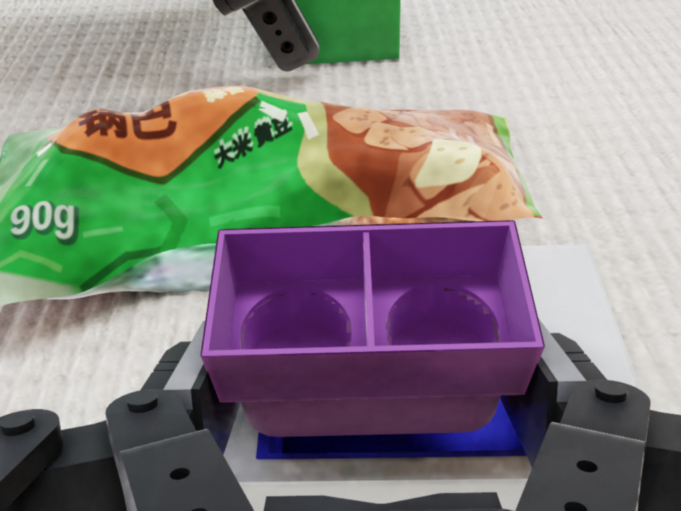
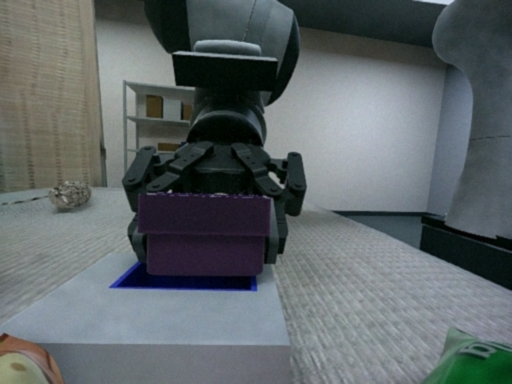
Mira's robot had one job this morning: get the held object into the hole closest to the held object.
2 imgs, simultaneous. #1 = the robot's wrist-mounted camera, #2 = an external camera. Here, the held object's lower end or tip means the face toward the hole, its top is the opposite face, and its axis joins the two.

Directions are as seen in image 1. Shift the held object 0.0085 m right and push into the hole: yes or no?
No. Tilt the held object's top 6° to the far side, pivoting on its lower end. Then make that move, and guide it straight in.
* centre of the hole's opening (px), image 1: (403, 390)
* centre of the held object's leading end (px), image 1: (368, 380)
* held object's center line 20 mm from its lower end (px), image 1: (368, 335)
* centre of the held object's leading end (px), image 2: (208, 266)
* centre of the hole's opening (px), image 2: (192, 272)
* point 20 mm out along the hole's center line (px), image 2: (193, 237)
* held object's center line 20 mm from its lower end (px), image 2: (209, 229)
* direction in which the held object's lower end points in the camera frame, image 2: [-0.03, 1.00, 0.02]
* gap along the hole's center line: 0.0041 m
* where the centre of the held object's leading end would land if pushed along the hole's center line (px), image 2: (207, 273)
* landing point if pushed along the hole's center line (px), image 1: (369, 389)
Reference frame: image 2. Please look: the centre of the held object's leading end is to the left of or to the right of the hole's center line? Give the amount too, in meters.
0.0083 m right
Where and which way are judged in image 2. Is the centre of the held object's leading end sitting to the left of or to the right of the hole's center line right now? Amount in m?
0.0083 m right
